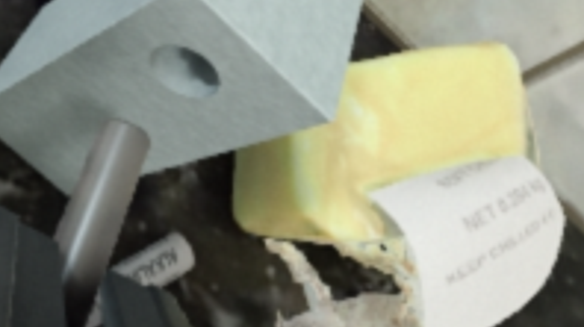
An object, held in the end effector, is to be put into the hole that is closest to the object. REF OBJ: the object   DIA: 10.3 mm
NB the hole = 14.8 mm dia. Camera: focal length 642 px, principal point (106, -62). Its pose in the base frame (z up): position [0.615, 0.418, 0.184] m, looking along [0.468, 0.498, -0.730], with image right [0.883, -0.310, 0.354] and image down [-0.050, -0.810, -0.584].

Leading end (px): (127, 129)
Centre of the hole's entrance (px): (183, 72)
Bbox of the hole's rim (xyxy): [149, 45, 220, 97]
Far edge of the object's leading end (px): (123, 138)
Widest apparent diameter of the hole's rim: 76 px
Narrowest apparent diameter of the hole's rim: 45 px
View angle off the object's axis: 69.2°
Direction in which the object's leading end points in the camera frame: [0.37, -0.73, 0.58]
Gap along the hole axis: 13.1 mm
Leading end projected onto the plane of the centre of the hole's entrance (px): (152, 78)

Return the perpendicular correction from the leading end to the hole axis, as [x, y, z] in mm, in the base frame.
[2.4, -2.5, 7.9]

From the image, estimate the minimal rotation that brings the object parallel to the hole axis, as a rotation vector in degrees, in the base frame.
[-5, 6, -7]

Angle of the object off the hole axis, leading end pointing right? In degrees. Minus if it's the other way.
-5.3

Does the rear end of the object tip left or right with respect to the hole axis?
Right

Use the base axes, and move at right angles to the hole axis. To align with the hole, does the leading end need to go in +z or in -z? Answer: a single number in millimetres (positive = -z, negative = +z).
-7.9

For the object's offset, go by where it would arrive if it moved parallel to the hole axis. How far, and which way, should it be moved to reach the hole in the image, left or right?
5.0 mm right

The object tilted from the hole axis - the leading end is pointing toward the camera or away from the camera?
Toward

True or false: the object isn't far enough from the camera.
False

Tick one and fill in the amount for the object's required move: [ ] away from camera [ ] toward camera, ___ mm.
Toward camera, 7.0 mm
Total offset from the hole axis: 8.6 mm
